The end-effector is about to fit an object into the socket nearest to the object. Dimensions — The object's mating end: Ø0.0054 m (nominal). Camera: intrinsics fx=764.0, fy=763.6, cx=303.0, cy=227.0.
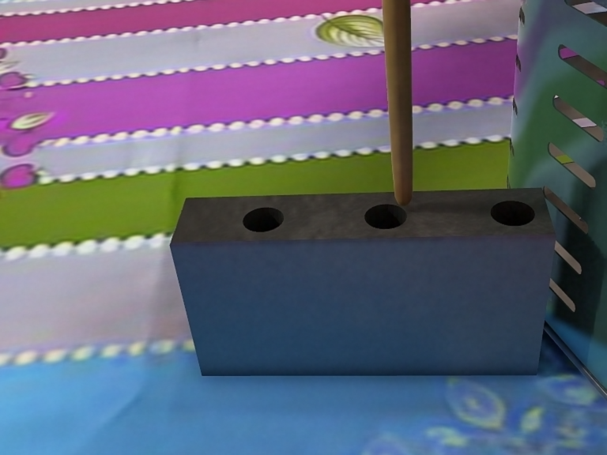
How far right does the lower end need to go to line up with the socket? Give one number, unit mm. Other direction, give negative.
-4.6
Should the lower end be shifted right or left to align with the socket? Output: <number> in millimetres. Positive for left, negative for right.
+4.6
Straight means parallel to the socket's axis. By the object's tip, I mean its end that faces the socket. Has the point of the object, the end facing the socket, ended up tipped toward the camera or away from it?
Away from it
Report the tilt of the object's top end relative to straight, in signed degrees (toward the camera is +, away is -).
+7°
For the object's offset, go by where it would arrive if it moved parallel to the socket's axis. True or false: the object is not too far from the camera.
False
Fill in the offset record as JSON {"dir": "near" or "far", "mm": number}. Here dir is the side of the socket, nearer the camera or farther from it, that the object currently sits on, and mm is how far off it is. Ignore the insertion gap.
{"dir": "far", "mm": 3.4}
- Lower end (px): (404, 203)
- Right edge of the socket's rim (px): (407, 215)
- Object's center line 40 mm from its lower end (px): (400, 66)
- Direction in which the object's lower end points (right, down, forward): [0.11, 0.71, 0.69]
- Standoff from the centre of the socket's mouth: 1.5 mm
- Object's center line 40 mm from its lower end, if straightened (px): (402, 54)
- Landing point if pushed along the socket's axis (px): (404, 208)
